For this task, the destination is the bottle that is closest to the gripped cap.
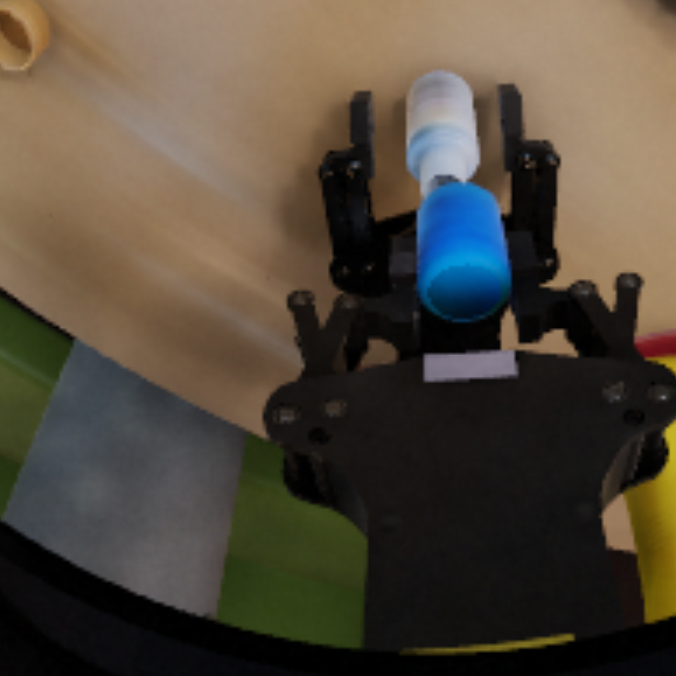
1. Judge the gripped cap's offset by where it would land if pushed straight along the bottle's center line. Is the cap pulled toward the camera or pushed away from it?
pulled
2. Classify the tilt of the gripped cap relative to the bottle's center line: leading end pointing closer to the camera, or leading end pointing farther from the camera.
farther
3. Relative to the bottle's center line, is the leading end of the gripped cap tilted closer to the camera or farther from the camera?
farther
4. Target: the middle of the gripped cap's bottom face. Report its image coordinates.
(459, 217)
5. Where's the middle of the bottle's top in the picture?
(444, 189)
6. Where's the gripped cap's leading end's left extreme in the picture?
(417, 219)
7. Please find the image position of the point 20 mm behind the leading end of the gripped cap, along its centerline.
(462, 254)
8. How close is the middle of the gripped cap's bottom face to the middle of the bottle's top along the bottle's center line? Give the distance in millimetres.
19.2 mm
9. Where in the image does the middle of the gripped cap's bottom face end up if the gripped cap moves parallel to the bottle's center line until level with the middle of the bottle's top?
(456, 179)
